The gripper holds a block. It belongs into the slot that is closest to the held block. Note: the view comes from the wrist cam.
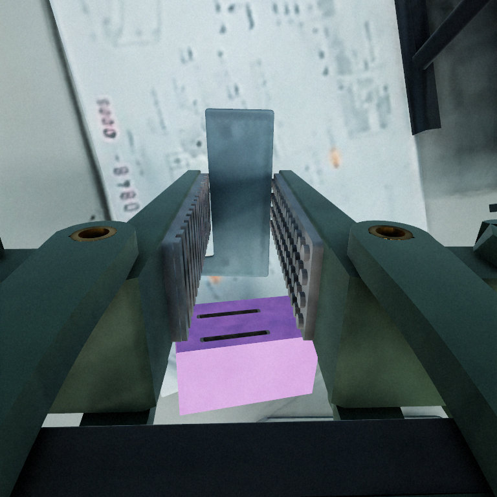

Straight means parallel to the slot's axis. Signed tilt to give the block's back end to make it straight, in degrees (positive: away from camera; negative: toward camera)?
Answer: +3.0°
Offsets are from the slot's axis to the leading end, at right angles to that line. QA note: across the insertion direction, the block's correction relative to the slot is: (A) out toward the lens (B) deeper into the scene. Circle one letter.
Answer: B
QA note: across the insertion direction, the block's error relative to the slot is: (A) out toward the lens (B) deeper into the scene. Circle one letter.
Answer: A
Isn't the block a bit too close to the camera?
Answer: Yes
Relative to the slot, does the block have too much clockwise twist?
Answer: Yes.
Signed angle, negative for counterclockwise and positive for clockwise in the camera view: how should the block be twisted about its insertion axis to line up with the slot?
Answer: -12.5°
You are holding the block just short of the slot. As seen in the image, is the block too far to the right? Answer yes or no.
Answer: No
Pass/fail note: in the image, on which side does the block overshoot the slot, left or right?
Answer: Left
